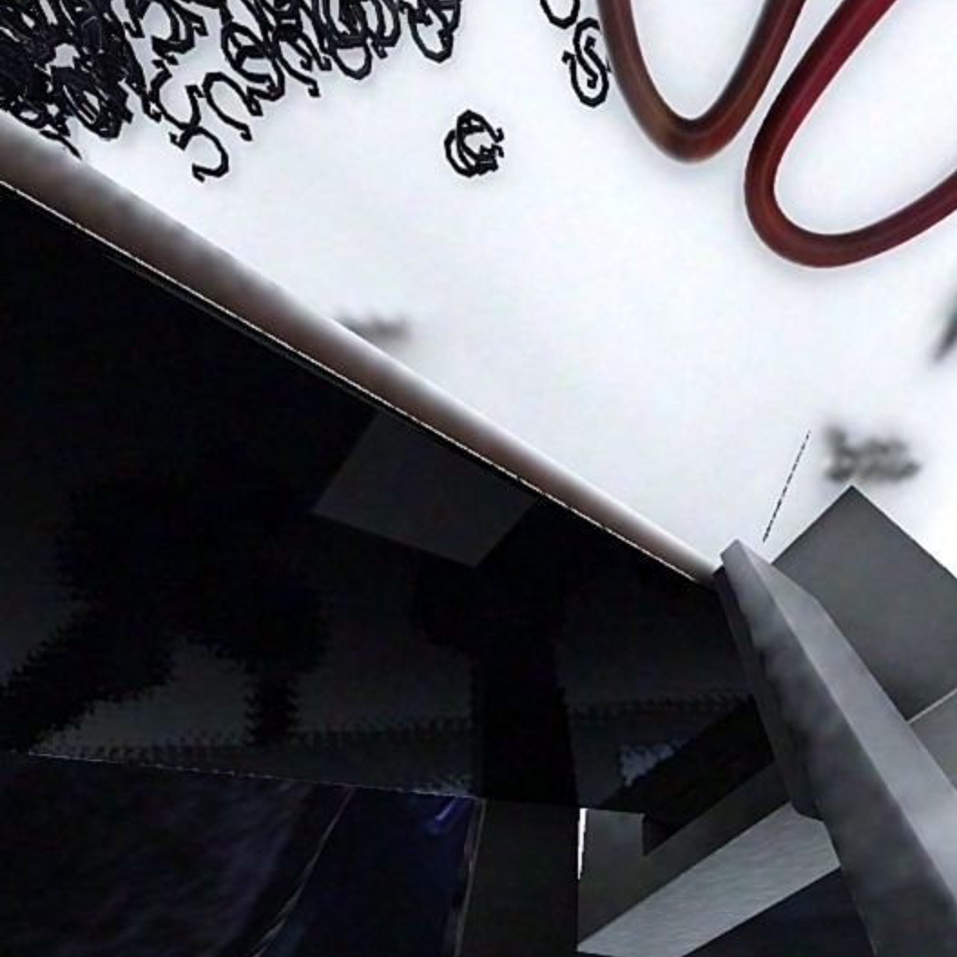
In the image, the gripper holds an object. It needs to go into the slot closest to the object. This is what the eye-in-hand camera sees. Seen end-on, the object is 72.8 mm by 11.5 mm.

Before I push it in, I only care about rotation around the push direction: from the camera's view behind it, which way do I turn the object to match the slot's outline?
Counterclockwise

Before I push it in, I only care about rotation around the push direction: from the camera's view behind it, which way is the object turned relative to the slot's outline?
Clockwise

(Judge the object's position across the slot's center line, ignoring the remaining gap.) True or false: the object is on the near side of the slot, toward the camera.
True

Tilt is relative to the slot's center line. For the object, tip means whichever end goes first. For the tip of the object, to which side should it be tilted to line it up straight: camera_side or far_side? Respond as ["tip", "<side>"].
["tip", "camera_side"]

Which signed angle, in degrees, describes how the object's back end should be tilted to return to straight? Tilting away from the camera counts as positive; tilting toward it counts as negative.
+9.4°

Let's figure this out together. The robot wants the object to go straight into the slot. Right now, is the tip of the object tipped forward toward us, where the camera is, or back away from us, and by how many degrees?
Back away from us, 9.4 degrees.

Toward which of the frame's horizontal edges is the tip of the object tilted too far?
Toward the top edge

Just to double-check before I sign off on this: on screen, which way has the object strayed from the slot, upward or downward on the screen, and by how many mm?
Upward, 11.7 mm

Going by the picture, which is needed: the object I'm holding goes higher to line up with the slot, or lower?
lower
